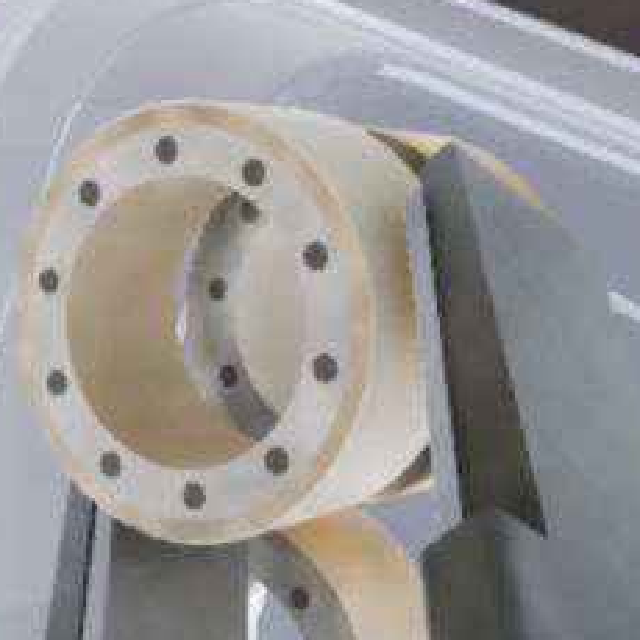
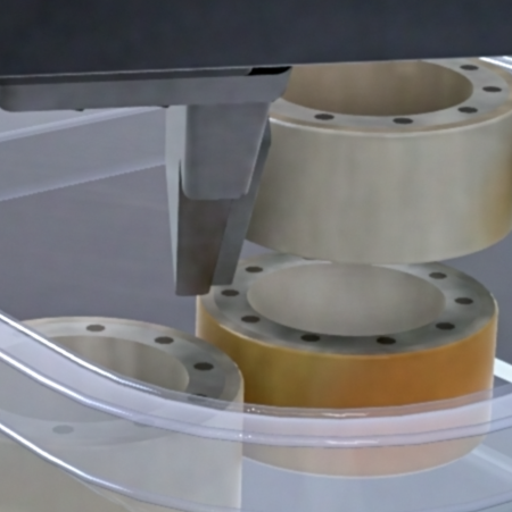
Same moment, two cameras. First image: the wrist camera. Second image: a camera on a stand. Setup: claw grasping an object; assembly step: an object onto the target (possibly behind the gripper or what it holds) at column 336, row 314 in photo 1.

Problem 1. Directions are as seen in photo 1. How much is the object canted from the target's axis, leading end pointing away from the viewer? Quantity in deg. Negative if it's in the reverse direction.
1

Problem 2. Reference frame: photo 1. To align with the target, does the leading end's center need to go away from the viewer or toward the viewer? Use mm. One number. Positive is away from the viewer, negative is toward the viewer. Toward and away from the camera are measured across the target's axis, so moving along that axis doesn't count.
2

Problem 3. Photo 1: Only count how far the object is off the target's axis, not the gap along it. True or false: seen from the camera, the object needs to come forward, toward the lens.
False

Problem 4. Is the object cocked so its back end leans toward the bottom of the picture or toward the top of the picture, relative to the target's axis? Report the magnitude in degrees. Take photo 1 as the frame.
down, 1°
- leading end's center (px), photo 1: (284, 312)
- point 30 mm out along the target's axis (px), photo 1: (167, 325)
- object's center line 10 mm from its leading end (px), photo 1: (228, 317)
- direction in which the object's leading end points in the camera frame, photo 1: [0.50, -0.02, 0.87]
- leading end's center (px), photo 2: (363, 209)
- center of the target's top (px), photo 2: (346, 296)
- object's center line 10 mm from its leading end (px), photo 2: (367, 139)
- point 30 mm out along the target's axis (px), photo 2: (355, 86)
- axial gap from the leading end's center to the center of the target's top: 13 mm
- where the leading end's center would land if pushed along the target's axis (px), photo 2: (359, 297)
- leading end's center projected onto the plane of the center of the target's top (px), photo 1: (349, 308)
